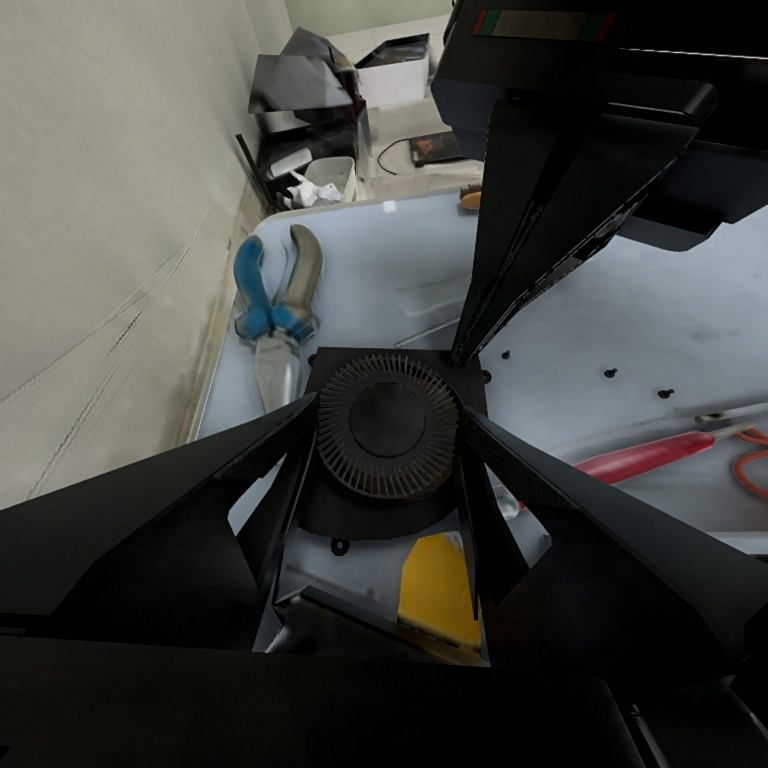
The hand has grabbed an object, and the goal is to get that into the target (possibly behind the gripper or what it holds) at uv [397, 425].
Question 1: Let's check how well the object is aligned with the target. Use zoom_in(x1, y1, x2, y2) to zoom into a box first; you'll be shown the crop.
zoom_in(280, 280, 540, 540)
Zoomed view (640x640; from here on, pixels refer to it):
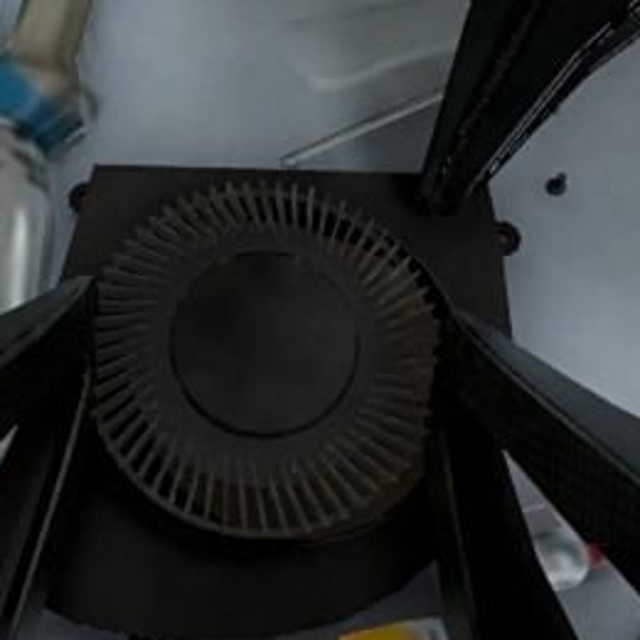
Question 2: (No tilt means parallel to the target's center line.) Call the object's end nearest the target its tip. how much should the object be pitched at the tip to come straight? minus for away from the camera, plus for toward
+4°
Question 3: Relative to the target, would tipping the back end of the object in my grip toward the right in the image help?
No
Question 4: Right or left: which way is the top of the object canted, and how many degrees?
Right, 8 degrees
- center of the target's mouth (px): [290, 357]
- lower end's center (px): [262, 346]
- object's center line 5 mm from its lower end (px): [264, 338]
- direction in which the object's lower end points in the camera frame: [-0.05, 0.38, 0.92]
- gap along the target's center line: 8.1 mm
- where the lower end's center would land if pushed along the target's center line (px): [267, 359]
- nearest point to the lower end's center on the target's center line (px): [287, 344]
